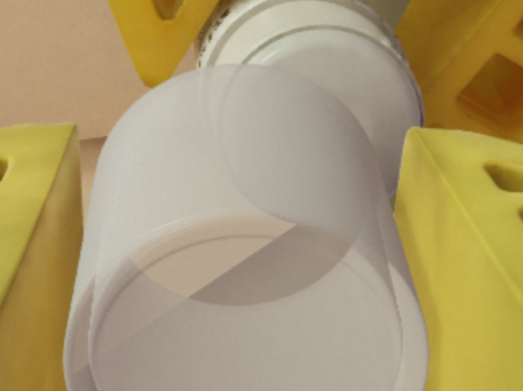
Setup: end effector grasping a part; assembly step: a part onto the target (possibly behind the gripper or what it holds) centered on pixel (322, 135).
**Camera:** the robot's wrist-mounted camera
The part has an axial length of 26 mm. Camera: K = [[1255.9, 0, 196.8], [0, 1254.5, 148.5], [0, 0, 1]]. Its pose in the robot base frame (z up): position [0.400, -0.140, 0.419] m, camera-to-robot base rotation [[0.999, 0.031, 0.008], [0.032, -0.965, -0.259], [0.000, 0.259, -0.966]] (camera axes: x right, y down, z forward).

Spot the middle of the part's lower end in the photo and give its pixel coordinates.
(236, 194)

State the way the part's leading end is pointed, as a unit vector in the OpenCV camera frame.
[0.00, -0.44, 0.90]

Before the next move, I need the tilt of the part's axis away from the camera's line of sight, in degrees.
28

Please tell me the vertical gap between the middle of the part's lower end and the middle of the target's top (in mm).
18.6

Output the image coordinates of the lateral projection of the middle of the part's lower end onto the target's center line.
(342, 187)

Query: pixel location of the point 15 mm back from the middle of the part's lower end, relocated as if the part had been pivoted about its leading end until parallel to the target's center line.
(242, 250)

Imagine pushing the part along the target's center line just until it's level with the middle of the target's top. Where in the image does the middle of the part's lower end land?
(231, 141)

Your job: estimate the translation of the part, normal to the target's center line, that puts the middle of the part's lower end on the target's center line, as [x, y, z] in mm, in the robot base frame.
[9.3, 0.9, 0.0]

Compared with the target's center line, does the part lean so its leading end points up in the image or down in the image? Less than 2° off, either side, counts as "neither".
Up

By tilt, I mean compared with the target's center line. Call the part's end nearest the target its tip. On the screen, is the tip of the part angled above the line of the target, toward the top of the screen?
Yes

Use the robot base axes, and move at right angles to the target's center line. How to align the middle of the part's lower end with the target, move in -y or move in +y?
+y

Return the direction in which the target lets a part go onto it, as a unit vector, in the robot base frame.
[0.00, 0.00, -1.00]

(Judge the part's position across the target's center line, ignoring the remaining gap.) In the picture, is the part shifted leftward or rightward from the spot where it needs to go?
It's shifted leftward.

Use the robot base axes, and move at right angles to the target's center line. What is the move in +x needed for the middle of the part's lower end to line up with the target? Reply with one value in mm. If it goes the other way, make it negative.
9.3

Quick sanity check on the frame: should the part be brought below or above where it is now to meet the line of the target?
Above

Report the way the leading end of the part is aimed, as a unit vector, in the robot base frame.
[0.00, 0.19, -0.98]
